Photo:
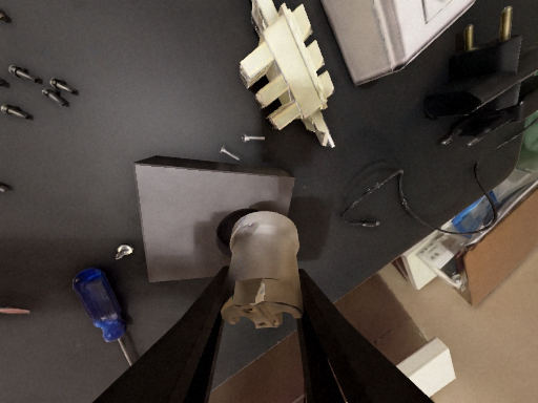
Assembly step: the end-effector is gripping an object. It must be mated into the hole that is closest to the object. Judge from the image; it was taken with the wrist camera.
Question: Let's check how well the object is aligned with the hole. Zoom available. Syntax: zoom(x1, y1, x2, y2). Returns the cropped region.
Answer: zoom(160, 150, 380, 370)
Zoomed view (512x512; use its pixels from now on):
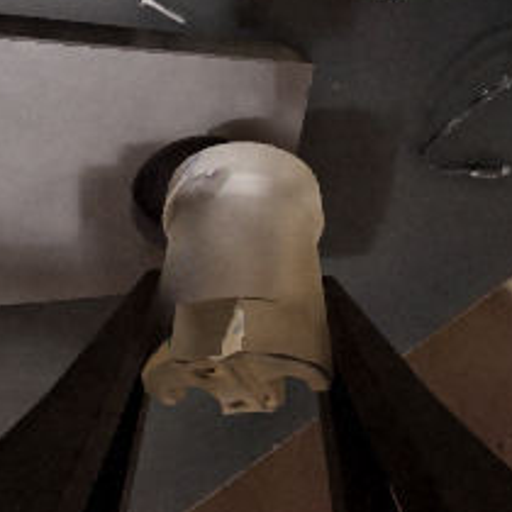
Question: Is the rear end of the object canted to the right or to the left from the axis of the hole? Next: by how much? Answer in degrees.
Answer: left, 18°
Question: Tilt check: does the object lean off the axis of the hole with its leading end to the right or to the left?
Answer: right
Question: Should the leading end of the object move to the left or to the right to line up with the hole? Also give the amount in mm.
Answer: left, 12 mm
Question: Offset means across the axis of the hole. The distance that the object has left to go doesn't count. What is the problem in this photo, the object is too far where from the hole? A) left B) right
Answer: B
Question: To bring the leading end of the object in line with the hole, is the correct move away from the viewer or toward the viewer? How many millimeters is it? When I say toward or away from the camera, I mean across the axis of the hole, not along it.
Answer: away, 4 mm
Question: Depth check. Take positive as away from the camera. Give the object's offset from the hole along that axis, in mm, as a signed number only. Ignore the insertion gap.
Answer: -4
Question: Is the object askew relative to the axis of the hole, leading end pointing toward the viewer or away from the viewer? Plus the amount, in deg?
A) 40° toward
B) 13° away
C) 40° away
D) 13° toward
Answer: D
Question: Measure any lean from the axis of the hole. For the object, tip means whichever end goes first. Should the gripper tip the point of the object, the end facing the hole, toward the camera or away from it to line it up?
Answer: Away from it
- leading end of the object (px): [244, 196]
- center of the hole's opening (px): [200, 198]
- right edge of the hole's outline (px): [264, 175]
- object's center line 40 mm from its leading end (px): [240, 361]
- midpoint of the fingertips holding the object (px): [240, 290]
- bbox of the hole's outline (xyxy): [129, 135, 265, 254]
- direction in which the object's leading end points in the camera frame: [0.00, -0.62, 0.78]
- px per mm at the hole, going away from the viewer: 2.8
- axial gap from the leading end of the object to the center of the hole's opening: 13 mm
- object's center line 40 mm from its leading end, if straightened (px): [298, 319]
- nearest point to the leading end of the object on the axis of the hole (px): [206, 224]
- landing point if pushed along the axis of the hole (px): [233, 173]
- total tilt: 22°
